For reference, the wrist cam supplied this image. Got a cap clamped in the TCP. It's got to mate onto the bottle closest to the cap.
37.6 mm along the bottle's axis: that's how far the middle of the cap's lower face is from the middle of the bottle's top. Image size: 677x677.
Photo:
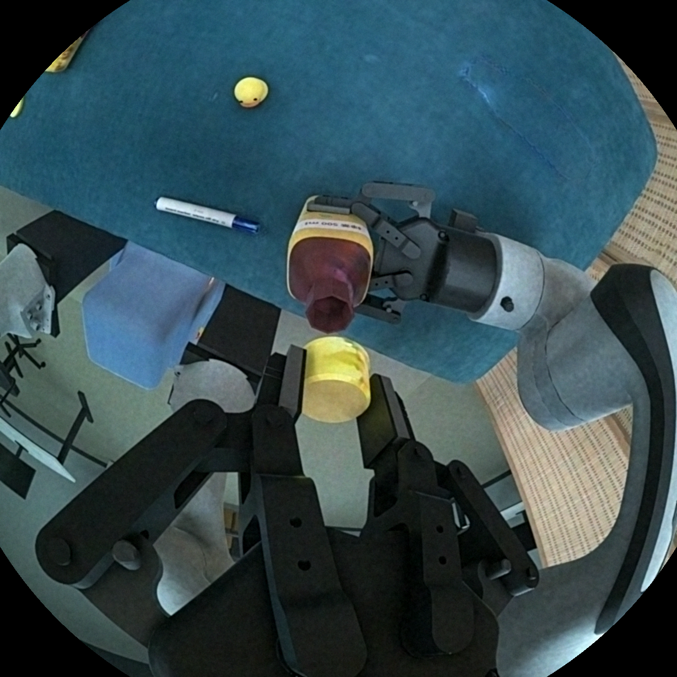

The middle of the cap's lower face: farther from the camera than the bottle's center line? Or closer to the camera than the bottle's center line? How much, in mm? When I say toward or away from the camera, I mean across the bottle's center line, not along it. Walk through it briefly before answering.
Leading end at (333, 364), bottle at (330, 315)
Gap along the axis ≈ 37.6 mm
Pushed straight on, it lands at (332, 316)
Its miss has a component of 1.7 px farther from the camera
Scale that way ≈ 1.47 px/mm
Offset = 1.7 / 1.47 = 1.2 mm
So: 1.2 mm farther

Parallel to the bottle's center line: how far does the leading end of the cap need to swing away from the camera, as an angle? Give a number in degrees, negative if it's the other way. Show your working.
Leading end at (333, 364)
20 mm back along its center line: (332, 398)
If it were straight, that would be at (334, 399)
The difference has a component of 1.2 px closer to the camera
At about 1.51 px/mm, that's 1.2 / 1.51 = 0.8 mm
Its rear end leans asin(0.8 / 20) = 2° that way, so its leading end points farther from the camera
So: -2
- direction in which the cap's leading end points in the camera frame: [0.00, -0.61, 0.79]
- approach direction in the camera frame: [-0.03, -0.64, 0.77]
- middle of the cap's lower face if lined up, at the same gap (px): (330, 362)
